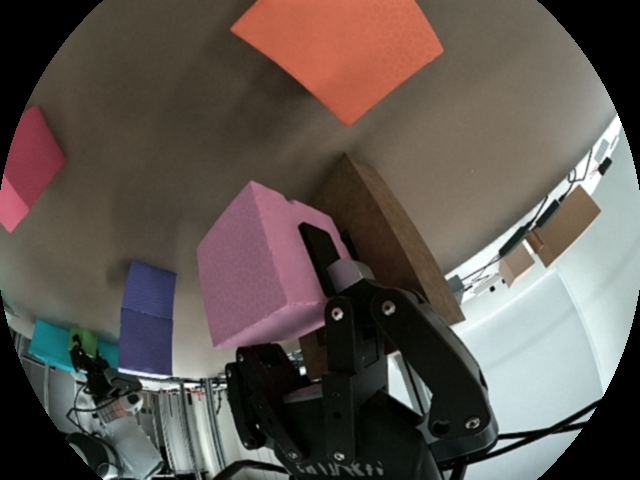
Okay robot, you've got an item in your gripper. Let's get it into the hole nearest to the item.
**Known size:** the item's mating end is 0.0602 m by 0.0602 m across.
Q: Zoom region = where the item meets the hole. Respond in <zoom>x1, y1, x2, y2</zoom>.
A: <zoom>190, 110, 480, 400</zoom>
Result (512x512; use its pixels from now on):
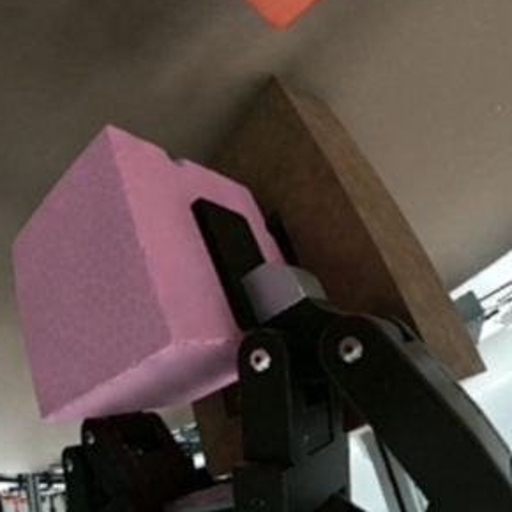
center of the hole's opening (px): [252, 319]
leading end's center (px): [219, 298]
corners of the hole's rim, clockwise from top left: [276, 206], [337, 359], [228, 420], [197, 292]
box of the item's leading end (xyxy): [145, 186, 323, 402]
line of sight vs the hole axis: 51°
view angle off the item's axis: 37°
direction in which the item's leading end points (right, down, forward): [0.58, 0.18, 0.79]
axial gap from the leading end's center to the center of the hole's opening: 13 mm
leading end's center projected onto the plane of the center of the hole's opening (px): [248, 301]
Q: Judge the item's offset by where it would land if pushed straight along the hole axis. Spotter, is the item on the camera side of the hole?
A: No
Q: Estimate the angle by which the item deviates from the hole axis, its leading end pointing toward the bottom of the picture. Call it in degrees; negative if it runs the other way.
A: -1
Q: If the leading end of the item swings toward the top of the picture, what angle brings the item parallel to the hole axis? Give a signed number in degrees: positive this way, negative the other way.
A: -1
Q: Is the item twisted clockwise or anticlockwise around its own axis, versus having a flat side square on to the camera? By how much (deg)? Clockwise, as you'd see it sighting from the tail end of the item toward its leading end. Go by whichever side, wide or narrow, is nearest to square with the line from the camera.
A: 32° anticlockwise
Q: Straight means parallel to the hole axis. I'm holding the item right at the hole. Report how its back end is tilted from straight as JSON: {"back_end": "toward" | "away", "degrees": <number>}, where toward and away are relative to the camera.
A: {"back_end": "toward", "degrees": 19}
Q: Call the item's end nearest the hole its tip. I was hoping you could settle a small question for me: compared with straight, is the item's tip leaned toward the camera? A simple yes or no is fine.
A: No
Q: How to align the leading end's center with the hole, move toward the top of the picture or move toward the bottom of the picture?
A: down
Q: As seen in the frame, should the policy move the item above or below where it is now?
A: Below
